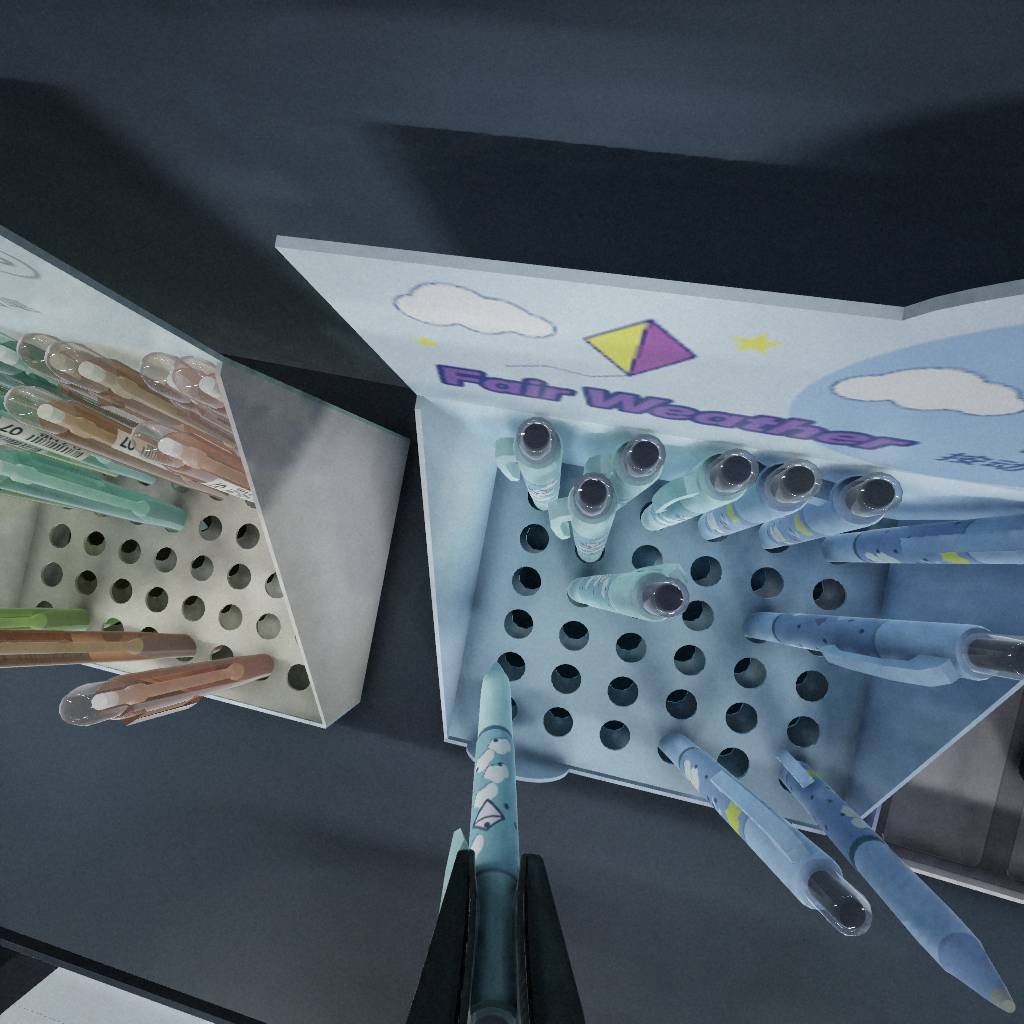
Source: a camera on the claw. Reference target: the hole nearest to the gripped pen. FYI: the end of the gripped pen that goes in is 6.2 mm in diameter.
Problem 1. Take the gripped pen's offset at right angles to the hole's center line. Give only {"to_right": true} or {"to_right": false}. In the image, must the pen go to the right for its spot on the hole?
{"to_right": true}

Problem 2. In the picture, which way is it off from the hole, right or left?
left

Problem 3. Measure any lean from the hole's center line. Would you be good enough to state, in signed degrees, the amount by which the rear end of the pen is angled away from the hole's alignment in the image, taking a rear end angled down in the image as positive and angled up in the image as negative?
+12°

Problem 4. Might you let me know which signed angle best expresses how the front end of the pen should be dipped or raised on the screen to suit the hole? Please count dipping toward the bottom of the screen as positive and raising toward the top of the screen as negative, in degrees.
+12°

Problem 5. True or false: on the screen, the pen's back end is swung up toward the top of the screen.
False

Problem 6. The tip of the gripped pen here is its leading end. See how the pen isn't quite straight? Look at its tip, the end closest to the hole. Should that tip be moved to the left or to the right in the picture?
Right

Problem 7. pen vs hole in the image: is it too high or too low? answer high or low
high
